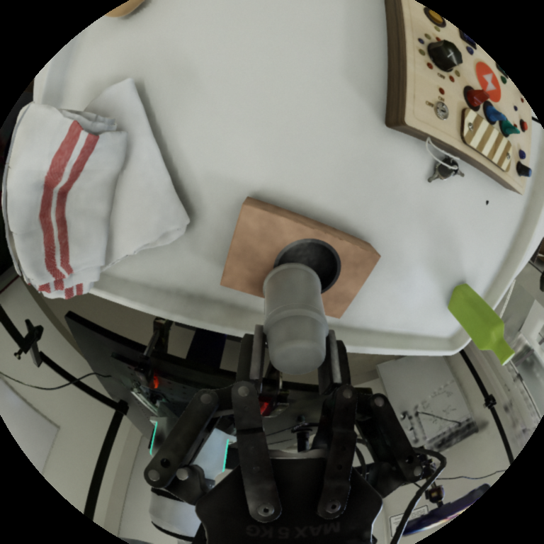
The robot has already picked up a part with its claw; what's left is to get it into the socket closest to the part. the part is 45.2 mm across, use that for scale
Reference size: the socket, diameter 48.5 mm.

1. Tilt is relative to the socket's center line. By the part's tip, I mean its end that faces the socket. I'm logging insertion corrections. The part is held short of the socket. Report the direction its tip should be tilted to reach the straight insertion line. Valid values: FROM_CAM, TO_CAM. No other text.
TO_CAM

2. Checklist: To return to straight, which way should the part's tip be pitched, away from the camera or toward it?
The tip should be pitched 4° toward the camera.

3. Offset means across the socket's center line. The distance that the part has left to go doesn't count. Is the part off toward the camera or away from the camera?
away from the camera

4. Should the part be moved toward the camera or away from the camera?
toward the camera

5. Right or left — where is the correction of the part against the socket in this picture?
Right

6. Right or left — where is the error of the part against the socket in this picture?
Left
